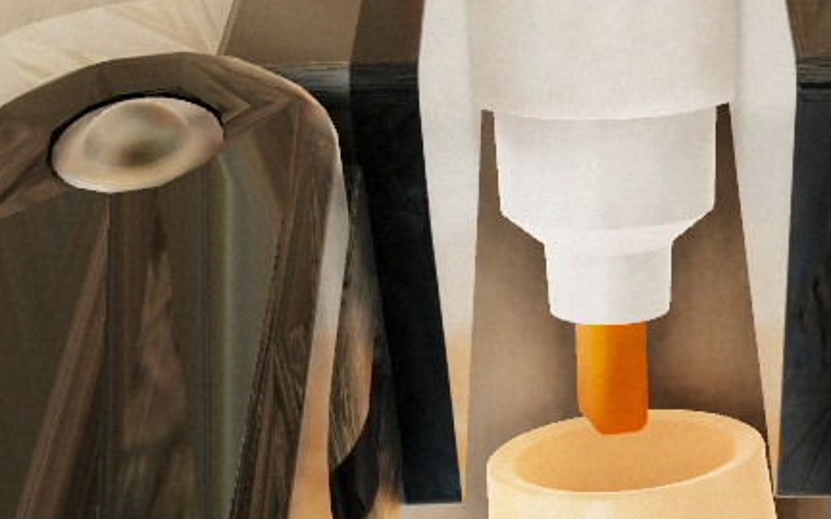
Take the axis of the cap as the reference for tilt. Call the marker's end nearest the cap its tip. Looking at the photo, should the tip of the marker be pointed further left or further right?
It should be pointed further right.
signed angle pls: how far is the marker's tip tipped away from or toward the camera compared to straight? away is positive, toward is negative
+3.2°
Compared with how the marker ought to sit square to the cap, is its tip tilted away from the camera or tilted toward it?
Away from the camera
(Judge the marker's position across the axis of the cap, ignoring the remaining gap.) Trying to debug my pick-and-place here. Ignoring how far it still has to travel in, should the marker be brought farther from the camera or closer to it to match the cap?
Closer
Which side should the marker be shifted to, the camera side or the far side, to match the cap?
The camera side, 3 mm.
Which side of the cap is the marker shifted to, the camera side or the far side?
The far side, 3 mm.
